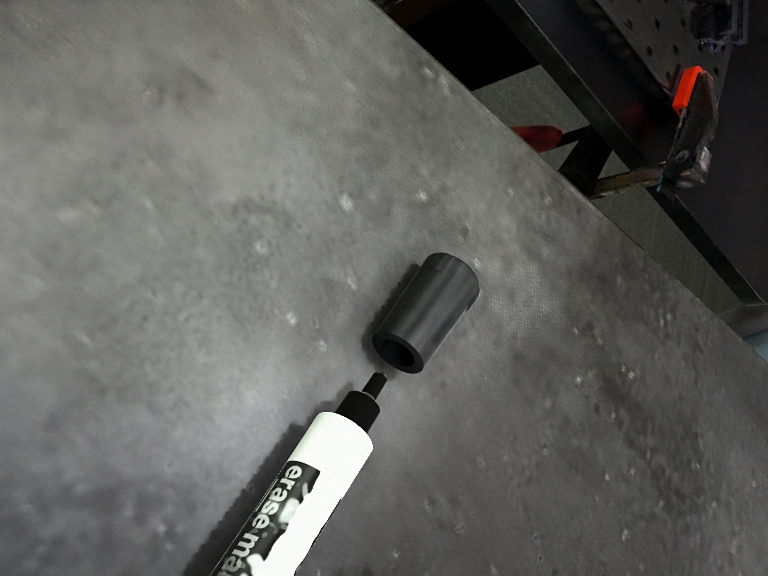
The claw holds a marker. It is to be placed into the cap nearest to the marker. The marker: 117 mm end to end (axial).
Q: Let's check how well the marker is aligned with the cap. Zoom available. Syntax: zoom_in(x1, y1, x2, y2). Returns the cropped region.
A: zoom_in(280, 310, 470, 500)
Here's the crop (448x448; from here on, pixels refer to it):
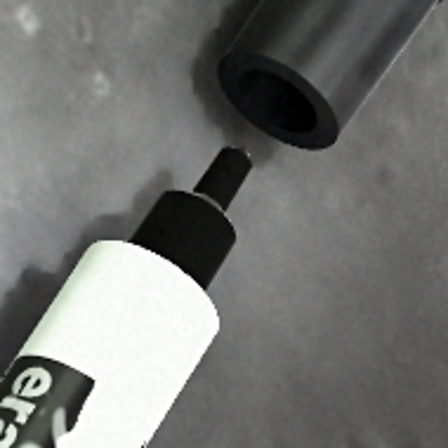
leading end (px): (244, 146)
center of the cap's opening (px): (277, 101)
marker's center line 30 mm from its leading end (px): (107, 359)
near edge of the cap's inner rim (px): (290, 82)
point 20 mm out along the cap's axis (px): (184, 232)
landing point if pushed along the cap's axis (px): (285, 88)
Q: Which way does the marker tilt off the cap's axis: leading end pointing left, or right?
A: left
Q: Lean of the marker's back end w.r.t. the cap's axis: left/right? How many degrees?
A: right, 2.2 deg
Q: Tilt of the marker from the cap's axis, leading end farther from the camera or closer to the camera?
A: farther
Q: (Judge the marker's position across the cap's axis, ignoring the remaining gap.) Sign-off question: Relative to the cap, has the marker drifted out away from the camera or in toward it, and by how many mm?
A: In toward the camera, 4 mm
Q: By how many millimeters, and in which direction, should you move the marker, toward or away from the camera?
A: 4 mm away from the camera
